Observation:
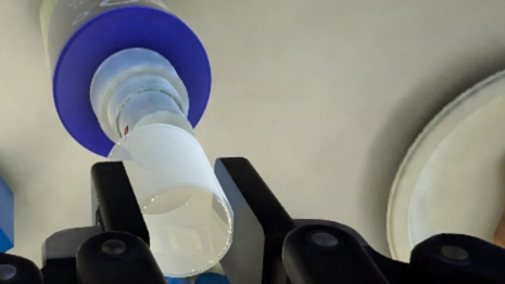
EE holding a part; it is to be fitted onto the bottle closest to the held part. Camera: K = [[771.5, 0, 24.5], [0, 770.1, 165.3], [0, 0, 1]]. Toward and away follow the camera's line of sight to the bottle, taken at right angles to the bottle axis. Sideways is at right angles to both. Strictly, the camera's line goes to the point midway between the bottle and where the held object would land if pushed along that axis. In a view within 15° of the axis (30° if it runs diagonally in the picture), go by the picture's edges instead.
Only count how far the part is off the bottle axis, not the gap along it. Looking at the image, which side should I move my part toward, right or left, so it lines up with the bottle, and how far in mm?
Right, 4.5 mm
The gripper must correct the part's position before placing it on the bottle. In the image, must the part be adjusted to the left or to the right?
To the right
